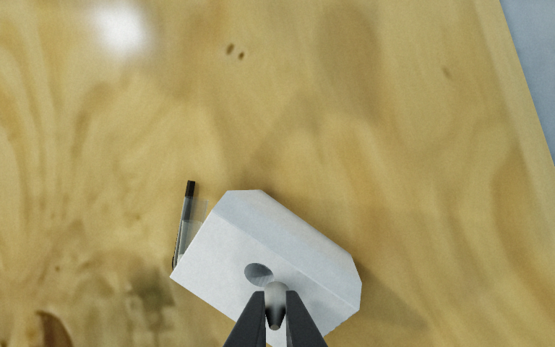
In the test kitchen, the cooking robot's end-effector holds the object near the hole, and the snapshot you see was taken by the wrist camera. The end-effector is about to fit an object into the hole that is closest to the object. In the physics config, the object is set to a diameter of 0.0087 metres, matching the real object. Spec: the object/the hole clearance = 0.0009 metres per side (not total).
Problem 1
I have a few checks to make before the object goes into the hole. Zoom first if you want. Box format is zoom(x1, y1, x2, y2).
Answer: zoom(190, 217, 320, 347)
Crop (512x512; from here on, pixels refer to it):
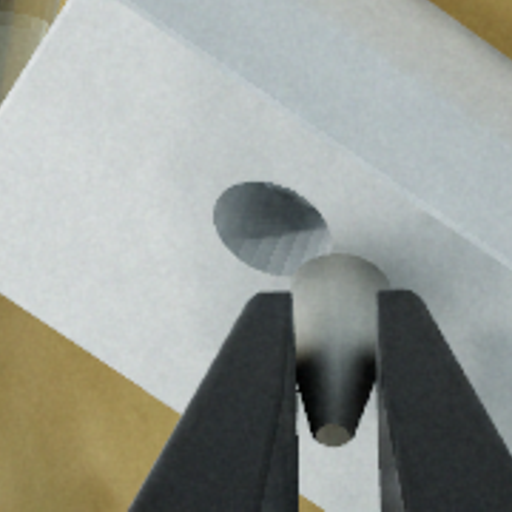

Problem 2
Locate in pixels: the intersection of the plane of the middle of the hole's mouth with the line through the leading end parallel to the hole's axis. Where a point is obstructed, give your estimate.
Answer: [343, 283]

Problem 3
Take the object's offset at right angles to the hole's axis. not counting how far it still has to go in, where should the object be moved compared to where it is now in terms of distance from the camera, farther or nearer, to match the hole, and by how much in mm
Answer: nearer, 2.4 mm

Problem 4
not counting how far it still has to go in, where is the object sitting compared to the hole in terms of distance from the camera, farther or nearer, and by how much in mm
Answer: farther, 2.4 mm

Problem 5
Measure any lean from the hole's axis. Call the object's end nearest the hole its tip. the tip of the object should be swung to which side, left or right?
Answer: right

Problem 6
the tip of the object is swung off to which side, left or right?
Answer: left

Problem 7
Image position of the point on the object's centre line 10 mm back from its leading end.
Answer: [334, 388]

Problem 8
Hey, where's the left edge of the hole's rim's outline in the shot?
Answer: [214, 204]

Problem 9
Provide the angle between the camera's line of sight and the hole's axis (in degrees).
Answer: 48°

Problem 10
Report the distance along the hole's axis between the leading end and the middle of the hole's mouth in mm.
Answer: 1.2 mm

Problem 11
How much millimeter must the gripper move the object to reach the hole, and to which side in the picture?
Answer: 7.3 mm to the left

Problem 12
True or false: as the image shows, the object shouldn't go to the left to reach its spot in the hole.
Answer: False

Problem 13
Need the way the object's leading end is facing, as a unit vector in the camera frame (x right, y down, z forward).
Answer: [0.03, -0.41, 0.91]

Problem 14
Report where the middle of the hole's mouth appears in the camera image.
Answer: [271, 230]

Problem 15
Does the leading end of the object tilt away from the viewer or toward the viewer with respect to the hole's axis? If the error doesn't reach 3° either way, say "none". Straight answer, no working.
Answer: Away

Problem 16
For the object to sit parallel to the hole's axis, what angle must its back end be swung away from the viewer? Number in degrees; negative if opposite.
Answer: 8

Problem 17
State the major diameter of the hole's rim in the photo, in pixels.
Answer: 126 px

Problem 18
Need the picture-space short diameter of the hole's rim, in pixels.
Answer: 87 px

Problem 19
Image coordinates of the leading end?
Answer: [339, 294]

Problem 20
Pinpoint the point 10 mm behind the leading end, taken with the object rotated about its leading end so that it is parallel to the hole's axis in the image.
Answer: [303, 390]
